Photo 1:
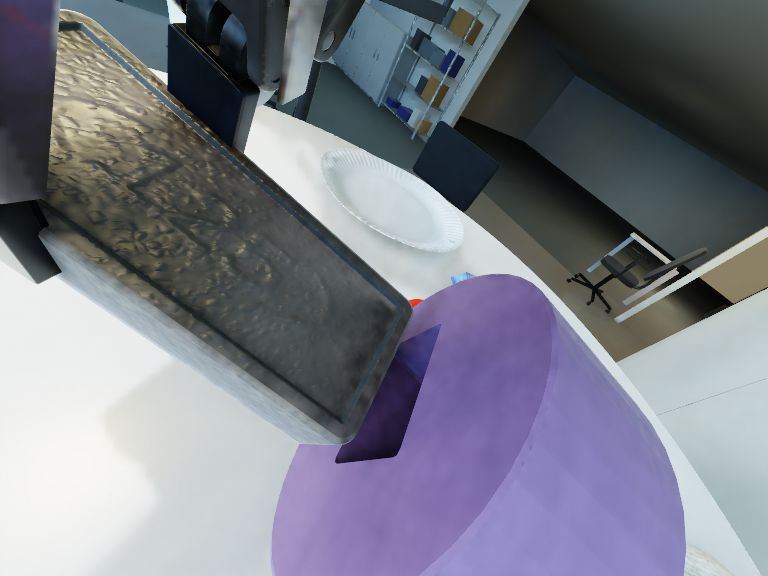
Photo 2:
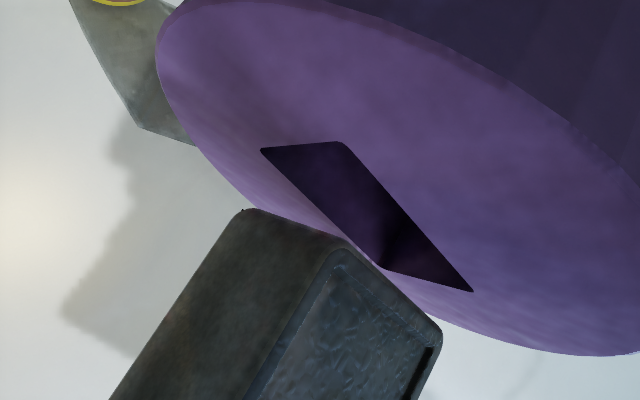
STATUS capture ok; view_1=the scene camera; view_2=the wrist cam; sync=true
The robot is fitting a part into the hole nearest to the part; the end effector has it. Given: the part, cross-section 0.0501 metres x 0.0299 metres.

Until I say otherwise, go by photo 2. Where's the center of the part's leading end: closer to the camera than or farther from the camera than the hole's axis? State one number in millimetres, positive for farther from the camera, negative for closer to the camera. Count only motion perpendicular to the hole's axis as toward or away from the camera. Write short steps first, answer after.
Photo 2: leading end at (352, 269), hole at (366, 221)
Photo 1: leading end at (366, 375), hole at (392, 386)
Let g be the gap along the axis, d the offset away from photo 2's camera, and s the offset to the right in photo 2
s ≈ 2.7 mm
In photo 2 it looks 10.8 mm out along the axis: 0.94 g + 0.34 d - 0.01 s = 10.8
In photo 1 it looks 3.1 mm across the axis (down is positive): 0.97 d + 0.24 s = 3.1
Solving: g = 10.6 mm, d = 2.5 mm
=> +2.5

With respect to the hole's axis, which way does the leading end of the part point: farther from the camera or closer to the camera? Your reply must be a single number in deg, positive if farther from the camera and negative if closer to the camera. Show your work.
If it were straight, the part would be seen about 77° from end-on
It's seen about 81° from end-on
Its back end leans 81 - 77 = 4° farther from the camera, so its leading end points closer to the camera
=> -4

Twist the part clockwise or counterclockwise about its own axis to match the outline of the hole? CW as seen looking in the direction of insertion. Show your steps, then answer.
Across its leading end, its midline runs from (310, 251) to (405, 291)
Matched to the hole, that would run from (315, 255) to (399, 286)
So it's rolled about 8° clockwise
=> Counterclockwise
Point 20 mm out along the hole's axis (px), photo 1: (351, 348)
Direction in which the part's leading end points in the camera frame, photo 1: [0.74, 0.65, 0.19]
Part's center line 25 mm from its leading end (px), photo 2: (292, 373)
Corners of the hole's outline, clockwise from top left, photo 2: (255, 148), (342, 140), (477, 294), (380, 268)
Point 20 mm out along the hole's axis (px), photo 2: (320, 297)
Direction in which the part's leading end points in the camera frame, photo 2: [0.51, -0.82, 0.26]
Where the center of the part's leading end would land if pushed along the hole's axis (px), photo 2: (375, 230)
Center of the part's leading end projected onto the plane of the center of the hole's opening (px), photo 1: (388, 395)

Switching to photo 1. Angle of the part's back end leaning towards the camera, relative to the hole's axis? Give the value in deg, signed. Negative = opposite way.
0
